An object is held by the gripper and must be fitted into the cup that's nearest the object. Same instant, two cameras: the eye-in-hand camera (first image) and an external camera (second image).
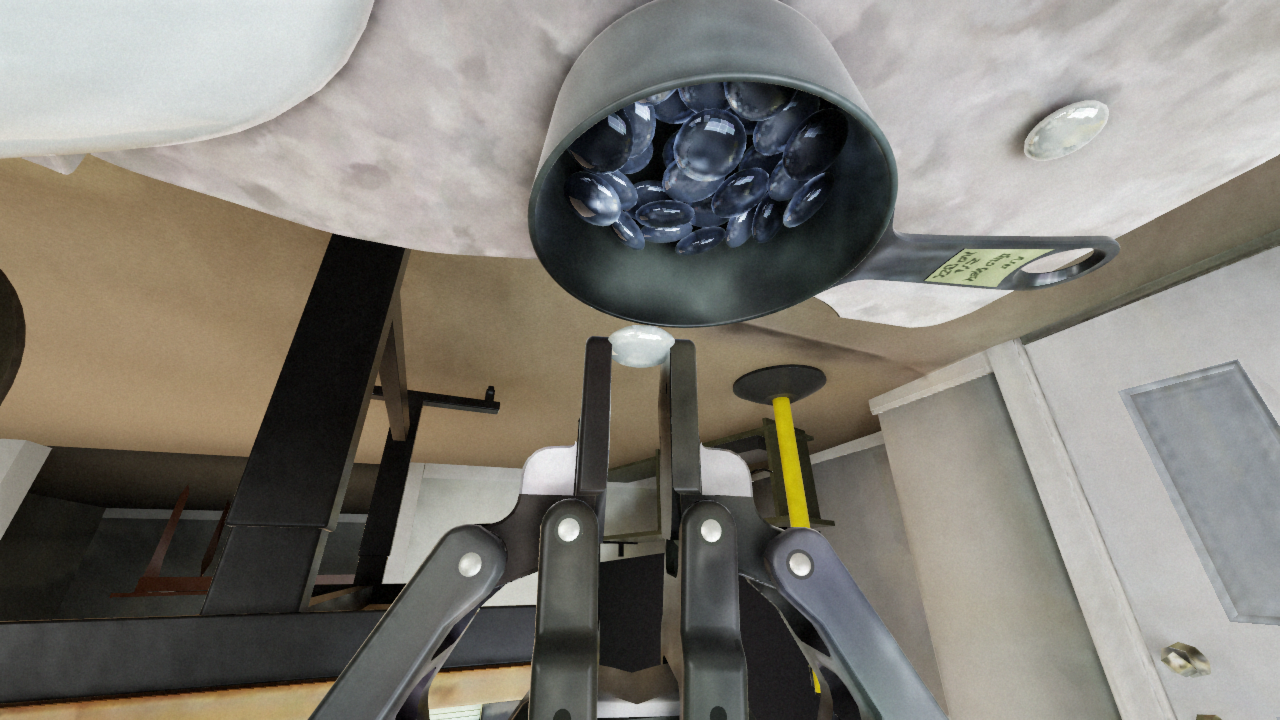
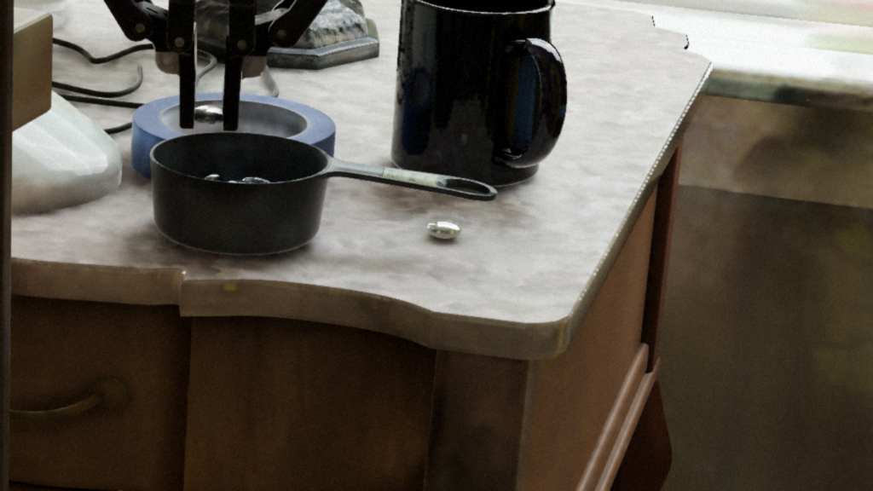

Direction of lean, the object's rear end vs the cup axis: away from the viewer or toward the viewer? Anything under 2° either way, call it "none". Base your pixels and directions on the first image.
none
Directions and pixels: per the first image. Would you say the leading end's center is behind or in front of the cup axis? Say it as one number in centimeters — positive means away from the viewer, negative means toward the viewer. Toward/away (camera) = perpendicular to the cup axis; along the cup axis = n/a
0.89
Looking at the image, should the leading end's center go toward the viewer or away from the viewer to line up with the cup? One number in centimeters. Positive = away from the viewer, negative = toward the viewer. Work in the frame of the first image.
-0.89
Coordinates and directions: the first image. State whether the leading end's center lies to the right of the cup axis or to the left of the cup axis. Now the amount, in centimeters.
Left, 1.73 cm
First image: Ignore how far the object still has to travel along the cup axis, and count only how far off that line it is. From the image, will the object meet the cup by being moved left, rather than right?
No
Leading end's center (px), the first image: [640, 333]
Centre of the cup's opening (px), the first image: [704, 243]
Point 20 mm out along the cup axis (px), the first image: [711, 311]
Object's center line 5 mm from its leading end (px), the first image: [640, 351]
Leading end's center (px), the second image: [209, 122]
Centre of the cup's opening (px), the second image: [240, 157]
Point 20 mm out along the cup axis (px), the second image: [243, 117]
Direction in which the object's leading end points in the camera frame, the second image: [-0.07, 0.95, 0.32]
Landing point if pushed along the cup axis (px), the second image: [207, 162]
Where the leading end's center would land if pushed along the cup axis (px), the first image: [639, 270]
